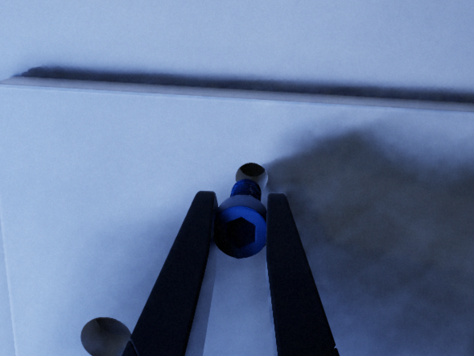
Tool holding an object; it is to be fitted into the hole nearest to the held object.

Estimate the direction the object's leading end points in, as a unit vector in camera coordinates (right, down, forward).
[0.04, -0.28, 0.96]
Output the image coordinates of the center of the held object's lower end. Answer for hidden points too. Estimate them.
(246, 192)
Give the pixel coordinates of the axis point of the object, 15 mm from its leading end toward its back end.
(243, 211)
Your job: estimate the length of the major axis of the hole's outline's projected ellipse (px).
32 px
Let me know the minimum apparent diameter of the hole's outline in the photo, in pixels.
29 px
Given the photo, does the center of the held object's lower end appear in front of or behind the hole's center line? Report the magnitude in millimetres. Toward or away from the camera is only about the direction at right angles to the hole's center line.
Behind, 1 mm
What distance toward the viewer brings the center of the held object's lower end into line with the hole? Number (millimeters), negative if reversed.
1
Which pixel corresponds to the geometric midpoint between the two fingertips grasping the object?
(237, 197)
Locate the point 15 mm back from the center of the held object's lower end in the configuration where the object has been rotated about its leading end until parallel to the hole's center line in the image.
(243, 214)
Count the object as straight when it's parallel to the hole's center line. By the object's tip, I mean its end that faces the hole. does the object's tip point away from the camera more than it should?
yes
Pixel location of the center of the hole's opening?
(251, 178)
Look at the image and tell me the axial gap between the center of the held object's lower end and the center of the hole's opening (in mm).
9 mm
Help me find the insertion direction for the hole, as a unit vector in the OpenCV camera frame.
[0.03, -0.32, 0.95]
